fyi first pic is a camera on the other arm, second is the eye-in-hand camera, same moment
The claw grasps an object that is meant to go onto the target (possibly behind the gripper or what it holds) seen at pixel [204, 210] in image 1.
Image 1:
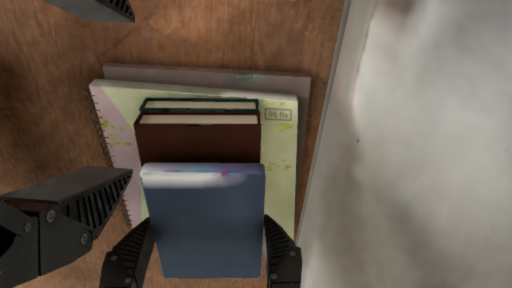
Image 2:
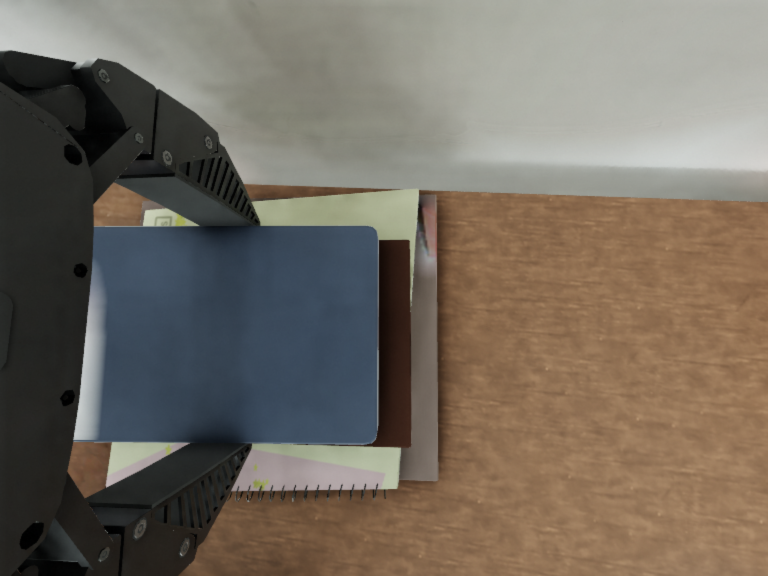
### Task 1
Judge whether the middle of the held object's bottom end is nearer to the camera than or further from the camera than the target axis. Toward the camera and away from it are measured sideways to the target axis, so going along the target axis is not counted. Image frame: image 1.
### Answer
Further

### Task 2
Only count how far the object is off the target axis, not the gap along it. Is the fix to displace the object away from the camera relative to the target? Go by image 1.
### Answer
No

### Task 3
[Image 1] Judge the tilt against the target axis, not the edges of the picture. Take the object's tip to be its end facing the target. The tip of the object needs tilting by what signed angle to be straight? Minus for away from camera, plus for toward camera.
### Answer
-3.7°

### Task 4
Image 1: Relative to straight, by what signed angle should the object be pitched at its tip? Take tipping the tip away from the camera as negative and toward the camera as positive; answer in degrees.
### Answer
-3.7°

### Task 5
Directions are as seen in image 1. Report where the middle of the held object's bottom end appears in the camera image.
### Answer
[209, 222]

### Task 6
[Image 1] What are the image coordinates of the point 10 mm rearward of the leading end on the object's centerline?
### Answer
[208, 230]

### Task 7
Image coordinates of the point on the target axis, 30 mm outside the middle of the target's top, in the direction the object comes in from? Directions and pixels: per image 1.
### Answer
[201, 233]

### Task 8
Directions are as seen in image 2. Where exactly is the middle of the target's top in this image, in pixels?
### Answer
[230, 340]

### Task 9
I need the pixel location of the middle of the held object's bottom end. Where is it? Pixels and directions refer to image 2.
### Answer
[233, 330]

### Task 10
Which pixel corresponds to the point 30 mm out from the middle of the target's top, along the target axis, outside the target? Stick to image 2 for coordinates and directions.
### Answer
[197, 343]

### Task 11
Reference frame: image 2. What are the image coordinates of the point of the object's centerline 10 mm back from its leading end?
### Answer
[224, 331]

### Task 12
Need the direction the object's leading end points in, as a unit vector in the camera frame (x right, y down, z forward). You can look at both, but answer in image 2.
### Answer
[0.02, 0.09, 1.00]

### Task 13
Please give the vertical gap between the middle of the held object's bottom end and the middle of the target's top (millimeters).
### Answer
9.3

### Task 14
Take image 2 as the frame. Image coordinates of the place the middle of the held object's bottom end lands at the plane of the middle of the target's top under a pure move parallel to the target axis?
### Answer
[242, 330]

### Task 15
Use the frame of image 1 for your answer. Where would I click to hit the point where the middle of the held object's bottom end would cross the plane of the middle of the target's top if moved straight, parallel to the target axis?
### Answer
[210, 215]

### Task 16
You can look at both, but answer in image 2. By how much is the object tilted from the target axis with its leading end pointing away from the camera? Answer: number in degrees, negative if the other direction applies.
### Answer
+3.6

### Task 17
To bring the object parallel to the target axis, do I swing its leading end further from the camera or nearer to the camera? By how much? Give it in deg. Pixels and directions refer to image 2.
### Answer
3.6° nearer
